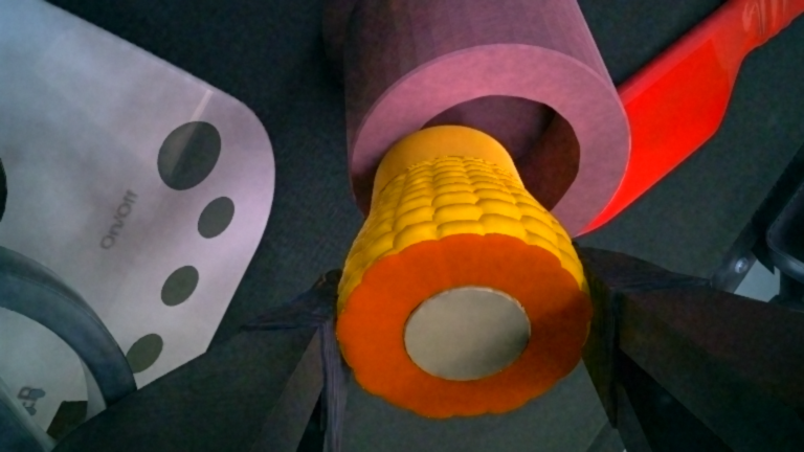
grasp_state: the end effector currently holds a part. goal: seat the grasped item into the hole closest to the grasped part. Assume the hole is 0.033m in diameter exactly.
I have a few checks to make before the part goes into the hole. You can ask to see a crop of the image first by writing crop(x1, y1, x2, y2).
crop(210, 0, 660, 450)
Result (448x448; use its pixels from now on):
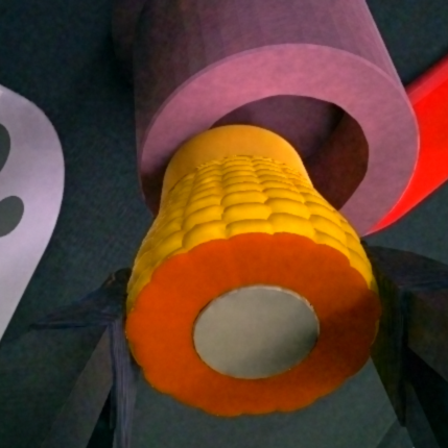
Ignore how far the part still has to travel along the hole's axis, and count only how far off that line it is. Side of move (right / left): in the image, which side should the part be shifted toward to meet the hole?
Right
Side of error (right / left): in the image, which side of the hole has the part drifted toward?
Left
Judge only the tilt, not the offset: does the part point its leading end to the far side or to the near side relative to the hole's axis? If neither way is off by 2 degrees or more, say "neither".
far side
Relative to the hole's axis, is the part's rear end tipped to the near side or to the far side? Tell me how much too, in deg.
near side, 6 degrees
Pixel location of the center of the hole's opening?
(279, 168)
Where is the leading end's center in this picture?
(234, 184)
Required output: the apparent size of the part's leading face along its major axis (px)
143 px
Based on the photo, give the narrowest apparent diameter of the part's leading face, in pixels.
117 px
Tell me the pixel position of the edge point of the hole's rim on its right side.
(369, 150)
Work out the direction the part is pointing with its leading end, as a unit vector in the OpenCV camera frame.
[-0.04, -0.60, 0.80]
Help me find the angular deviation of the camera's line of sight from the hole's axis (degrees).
40 degrees
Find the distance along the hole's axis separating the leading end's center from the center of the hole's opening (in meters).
0.0023 m
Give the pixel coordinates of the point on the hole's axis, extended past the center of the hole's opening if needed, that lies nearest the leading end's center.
(281, 176)
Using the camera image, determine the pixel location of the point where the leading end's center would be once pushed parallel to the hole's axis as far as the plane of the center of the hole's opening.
(232, 176)
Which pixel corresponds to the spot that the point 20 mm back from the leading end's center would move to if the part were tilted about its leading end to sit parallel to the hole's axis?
(247, 260)
